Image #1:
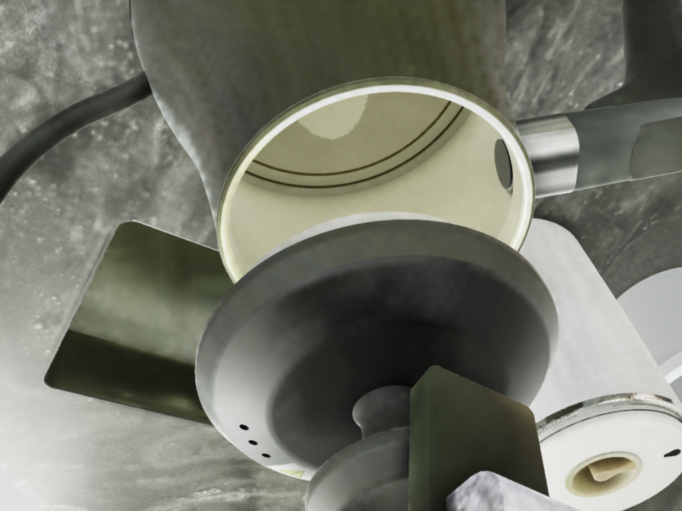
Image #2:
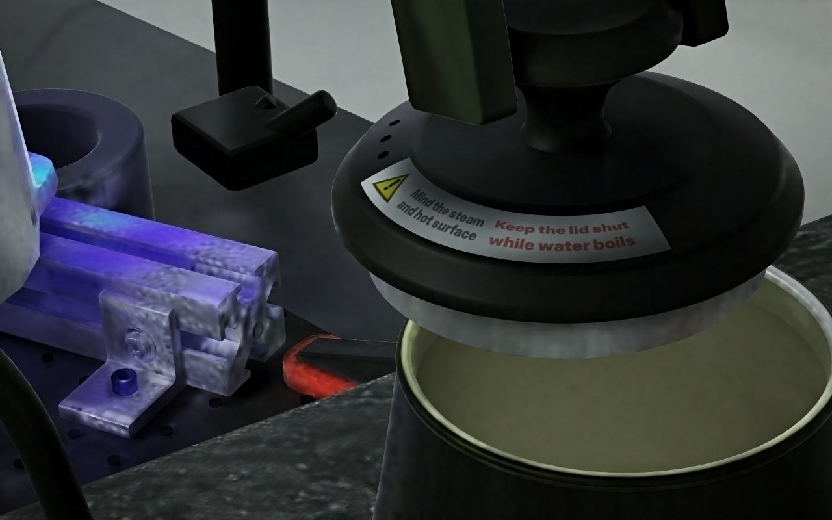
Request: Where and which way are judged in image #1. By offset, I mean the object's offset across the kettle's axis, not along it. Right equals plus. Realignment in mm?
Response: 8 mm

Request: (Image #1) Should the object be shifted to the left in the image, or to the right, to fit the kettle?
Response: It should be shifted to the right.

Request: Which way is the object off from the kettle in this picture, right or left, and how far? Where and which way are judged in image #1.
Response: Left, 8 mm

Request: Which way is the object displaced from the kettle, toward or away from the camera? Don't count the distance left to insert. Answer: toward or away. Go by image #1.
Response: away
